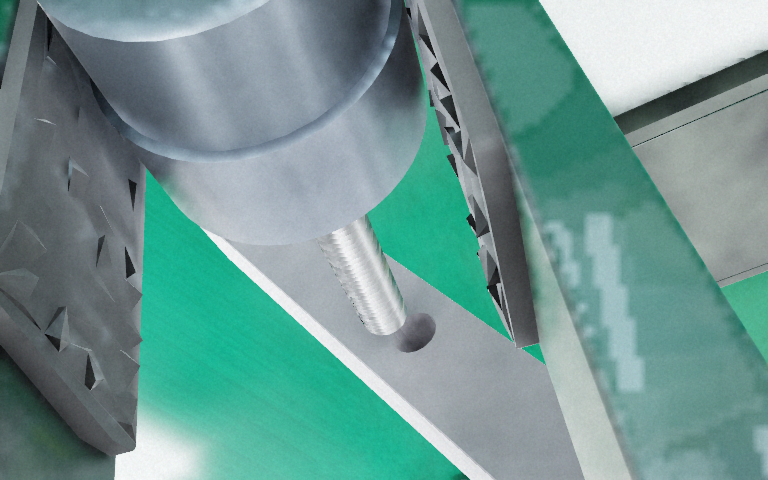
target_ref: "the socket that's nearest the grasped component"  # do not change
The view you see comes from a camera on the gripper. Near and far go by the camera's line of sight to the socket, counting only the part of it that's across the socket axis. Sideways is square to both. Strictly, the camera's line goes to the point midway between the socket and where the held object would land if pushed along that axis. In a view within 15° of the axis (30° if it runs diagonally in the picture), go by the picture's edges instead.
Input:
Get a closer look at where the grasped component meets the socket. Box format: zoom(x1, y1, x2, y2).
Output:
zoom(270, 150, 540, 420)
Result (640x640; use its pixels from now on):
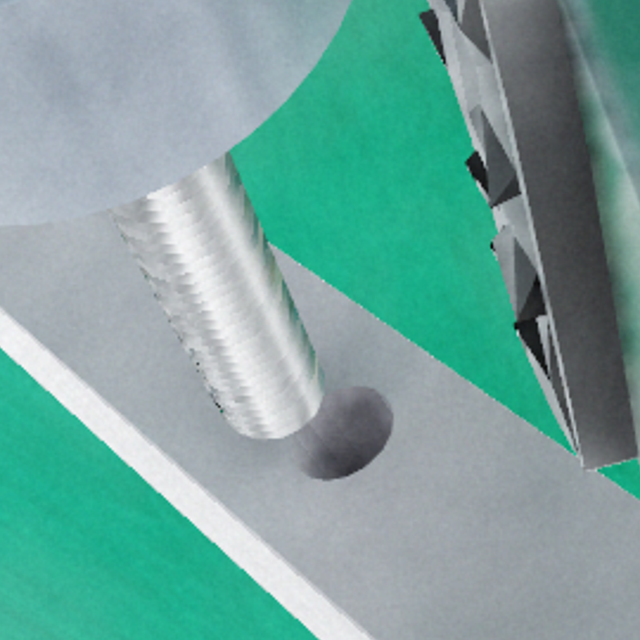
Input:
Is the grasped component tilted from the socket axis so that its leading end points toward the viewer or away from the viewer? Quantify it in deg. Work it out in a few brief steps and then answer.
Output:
If it were straight, the grasped component would be seen about 47° from end-on
It's seen about 25° from end-on
Its tail end leans 47 - 25 = 22° toward the viewer, so its leading end points away from the viewer
Answer: 22° away
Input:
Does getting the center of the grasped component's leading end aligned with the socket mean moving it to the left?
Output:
no
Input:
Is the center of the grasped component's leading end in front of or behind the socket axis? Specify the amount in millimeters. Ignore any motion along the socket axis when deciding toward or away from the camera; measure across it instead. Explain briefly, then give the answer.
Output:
Leading end at (270, 387), socket at (341, 432)
Gap along the axis ≈ 11.5 mm
Pushed straight in, it lands at (337, 474)
Its miss has a component of 30.5 px toward the viewer
Scale that way ≈ 9.5 px/mm
Offset = 30.5 / 9.5 = 3.2 mm
Answer: 3.2 mm in front
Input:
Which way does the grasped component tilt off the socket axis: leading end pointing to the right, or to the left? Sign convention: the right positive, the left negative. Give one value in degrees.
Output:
-5
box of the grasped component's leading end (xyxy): [215, 336, 324, 438]
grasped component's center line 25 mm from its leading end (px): (195, 236)
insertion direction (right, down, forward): [0.45, 0.62, 0.64]
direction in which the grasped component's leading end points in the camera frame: [0.18, 0.44, 0.88]
